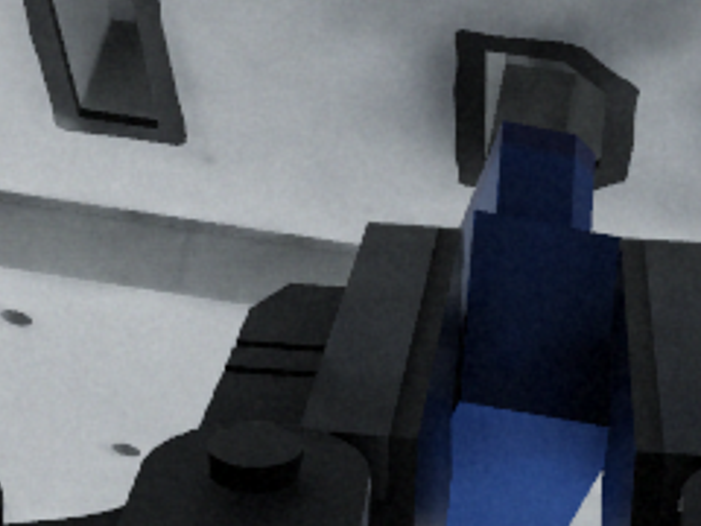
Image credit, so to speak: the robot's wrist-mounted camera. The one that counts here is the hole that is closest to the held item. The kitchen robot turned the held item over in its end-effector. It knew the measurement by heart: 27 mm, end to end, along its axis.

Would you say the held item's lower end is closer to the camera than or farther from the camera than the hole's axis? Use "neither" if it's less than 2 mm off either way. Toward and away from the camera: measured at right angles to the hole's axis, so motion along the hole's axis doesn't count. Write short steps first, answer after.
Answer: Leading end at (526, 188), hole at (543, 123)
Gap along the axis ≈ 6.6 mm
Pushed straight in, it lands at (539, 120)
Its miss has a component of 1.9 px closer to the camera
Scale that way ≈ 6.57 px/mm
Offset = 1.9 / 6.57 = 0.3 mm
=> neither
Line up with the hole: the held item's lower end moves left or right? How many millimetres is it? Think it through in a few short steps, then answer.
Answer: Leading end at (526, 188), hole at (543, 123)
Gap along the axis ≈ 6.6 mm
Pushed straight in, it lands at (539, 120)
Its miss has a component of 4.2 px left
Scale that way ≈ 12.11 px/mm
Offset = 4.2 / 12.11 = 0.3 mm
=> right, 0.3 mm
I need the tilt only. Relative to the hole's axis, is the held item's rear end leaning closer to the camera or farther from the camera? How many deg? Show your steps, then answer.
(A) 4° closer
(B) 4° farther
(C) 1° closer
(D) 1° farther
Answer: If it were straight, the held item would be seen about 59° from end-on
It's seen about 55° from end-on
Its rear end leans 59 - 55 = 4° closer to the camera, so its leading end points farther from the camera
=> A
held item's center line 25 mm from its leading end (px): (508, 464)
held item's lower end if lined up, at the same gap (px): (530, 191)
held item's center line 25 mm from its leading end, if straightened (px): (473, 470)
